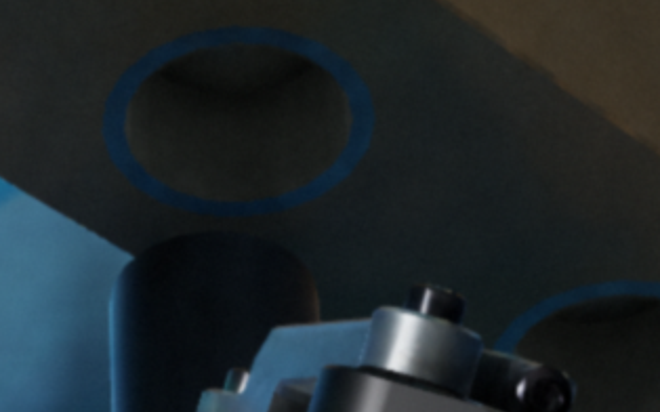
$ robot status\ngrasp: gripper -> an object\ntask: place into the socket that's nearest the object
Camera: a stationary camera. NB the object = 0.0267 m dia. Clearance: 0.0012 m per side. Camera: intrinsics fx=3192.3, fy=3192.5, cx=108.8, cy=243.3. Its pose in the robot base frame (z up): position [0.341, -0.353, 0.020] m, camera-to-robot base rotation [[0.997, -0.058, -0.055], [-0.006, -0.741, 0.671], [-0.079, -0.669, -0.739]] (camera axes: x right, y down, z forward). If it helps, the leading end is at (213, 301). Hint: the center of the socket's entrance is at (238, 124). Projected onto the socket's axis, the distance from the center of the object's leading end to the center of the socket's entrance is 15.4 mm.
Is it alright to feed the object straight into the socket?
Not yet. Move the object 4.1 mm right and 16.7 mm to the near side. Then guide it straight in.
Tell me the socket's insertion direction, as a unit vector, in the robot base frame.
[0.00, 1.00, 0.00]
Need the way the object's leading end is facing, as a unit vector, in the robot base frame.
[-0.01, 1.00, -0.01]
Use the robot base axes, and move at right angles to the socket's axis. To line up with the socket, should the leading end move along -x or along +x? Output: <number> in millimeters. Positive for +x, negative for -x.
4.5
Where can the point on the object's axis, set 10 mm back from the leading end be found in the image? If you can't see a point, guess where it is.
(216, 360)
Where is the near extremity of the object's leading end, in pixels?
(210, 230)
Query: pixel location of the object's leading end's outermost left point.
(109, 306)
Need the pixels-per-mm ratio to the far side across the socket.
5.4
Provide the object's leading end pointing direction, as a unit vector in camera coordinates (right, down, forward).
[-0.02, -0.74, 0.68]
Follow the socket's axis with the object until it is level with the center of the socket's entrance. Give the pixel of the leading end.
(210, 213)
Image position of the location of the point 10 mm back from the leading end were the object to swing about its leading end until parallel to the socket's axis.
(215, 360)
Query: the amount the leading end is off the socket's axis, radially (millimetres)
17.2 mm
